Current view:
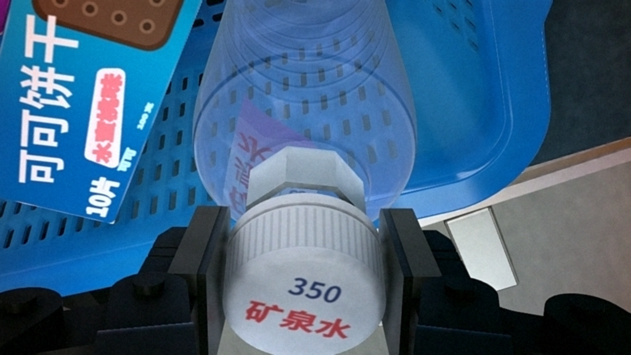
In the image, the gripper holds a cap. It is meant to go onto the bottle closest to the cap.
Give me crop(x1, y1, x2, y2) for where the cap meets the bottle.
crop(180, 135, 400, 355)
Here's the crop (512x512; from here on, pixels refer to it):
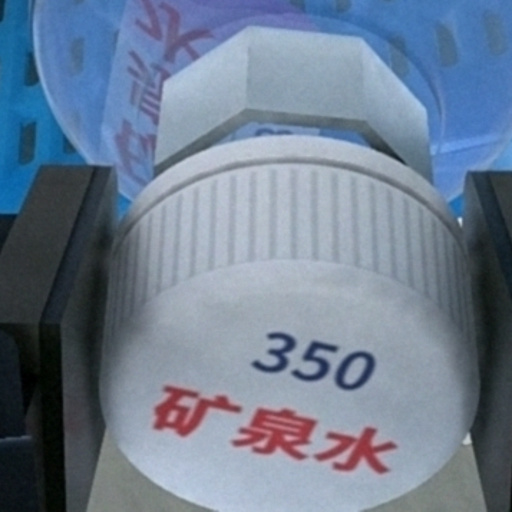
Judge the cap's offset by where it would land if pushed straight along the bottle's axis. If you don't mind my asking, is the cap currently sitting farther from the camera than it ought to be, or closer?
farther
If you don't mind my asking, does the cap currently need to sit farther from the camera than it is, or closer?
closer
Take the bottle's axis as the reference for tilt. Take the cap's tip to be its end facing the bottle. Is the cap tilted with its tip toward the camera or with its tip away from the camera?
It's tilted 4° with its tip toward the camera.
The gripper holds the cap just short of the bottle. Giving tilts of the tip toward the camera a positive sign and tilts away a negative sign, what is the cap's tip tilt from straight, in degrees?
+4°
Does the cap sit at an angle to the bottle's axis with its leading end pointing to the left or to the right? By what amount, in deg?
0 degrees
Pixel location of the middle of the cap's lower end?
(289, 268)
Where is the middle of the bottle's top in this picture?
(289, 225)
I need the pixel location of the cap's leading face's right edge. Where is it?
(467, 268)
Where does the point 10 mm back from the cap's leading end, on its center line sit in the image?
(289, 349)
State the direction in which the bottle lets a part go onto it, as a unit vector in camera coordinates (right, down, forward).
[-0.01, -0.58, 0.81]
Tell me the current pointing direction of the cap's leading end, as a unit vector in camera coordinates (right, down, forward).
[-0.01, -0.63, 0.77]
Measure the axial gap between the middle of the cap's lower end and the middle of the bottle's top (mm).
2
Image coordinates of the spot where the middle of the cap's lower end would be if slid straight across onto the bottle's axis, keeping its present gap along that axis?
(288, 241)
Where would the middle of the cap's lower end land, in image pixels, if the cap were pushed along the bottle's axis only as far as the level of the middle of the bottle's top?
(289, 252)
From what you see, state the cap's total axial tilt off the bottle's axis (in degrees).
4
